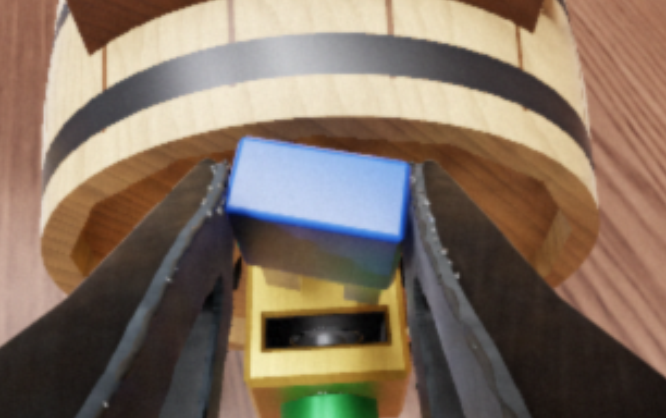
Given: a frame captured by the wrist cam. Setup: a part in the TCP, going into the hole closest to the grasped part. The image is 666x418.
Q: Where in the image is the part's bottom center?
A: (324,287)
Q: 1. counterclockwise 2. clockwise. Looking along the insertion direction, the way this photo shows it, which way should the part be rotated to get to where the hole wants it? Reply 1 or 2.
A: 1
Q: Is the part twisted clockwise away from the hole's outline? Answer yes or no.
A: Yes
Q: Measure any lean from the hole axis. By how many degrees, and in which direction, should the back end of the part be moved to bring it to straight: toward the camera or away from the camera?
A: 8°, away from the camera
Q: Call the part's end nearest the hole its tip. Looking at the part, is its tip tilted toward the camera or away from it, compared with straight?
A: away
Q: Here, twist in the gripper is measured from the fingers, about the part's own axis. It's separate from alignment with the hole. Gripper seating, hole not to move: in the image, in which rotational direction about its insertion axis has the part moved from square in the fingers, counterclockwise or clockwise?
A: Clockwise
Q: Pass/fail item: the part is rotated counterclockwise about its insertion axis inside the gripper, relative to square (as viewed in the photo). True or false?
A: False
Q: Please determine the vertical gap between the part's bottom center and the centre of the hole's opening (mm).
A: 1.5 mm
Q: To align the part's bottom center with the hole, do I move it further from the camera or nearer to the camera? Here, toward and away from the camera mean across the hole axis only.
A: nearer
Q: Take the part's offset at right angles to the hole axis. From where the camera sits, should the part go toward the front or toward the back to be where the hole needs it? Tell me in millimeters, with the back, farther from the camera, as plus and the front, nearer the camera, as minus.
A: -6.2 mm
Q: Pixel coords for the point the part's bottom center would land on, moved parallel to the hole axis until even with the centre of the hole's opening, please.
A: (324,290)
